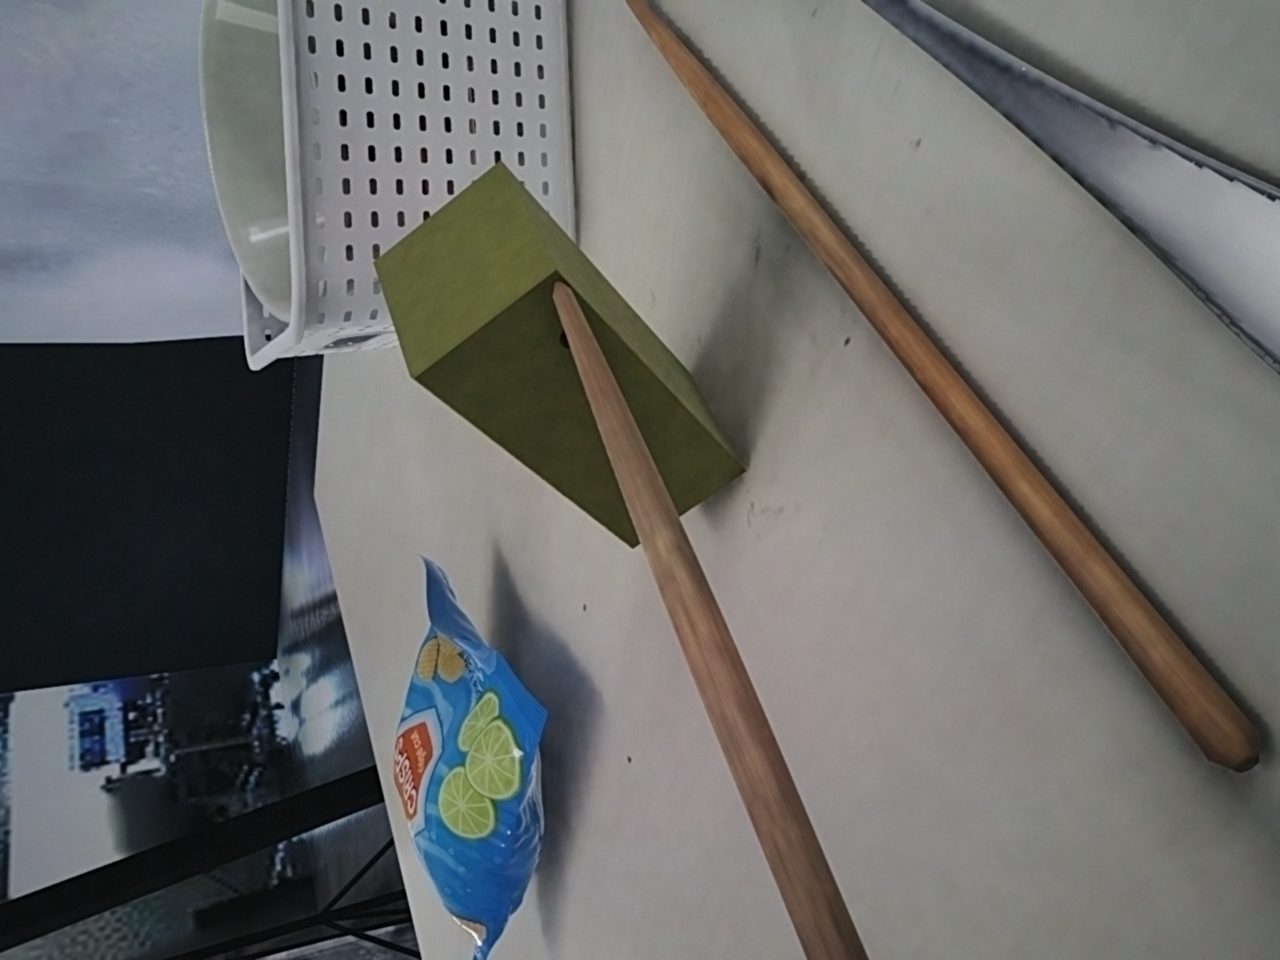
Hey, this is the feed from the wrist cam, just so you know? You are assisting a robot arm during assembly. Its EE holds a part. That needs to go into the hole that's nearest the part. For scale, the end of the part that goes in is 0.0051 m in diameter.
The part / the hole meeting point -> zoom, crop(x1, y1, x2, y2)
crop(480, 150, 680, 350)
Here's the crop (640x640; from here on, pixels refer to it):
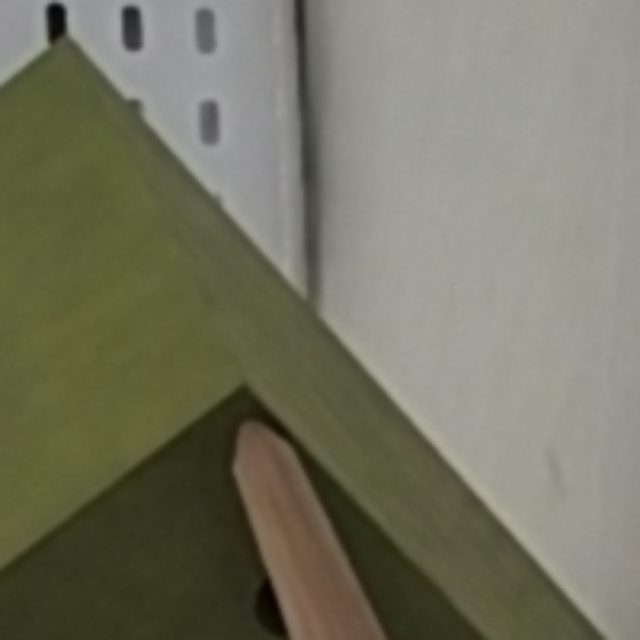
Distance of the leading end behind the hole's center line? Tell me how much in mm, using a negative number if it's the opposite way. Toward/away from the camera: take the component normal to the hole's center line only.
-14
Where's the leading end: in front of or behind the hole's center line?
In front
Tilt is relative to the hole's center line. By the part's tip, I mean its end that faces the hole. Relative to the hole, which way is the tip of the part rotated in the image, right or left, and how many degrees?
Right, 3 degrees
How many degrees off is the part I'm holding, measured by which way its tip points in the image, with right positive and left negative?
3°
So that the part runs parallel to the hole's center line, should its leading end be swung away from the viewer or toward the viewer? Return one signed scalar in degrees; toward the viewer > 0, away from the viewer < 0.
-1
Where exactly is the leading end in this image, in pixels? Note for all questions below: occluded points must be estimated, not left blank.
(250, 429)
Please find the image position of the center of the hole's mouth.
(301, 597)
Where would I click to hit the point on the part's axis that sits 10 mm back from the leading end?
(296, 539)
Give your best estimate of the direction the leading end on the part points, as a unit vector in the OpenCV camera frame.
[-0.30, -0.73, 0.61]
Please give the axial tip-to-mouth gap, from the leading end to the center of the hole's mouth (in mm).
0 mm
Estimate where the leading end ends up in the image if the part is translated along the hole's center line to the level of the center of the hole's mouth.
(249, 428)
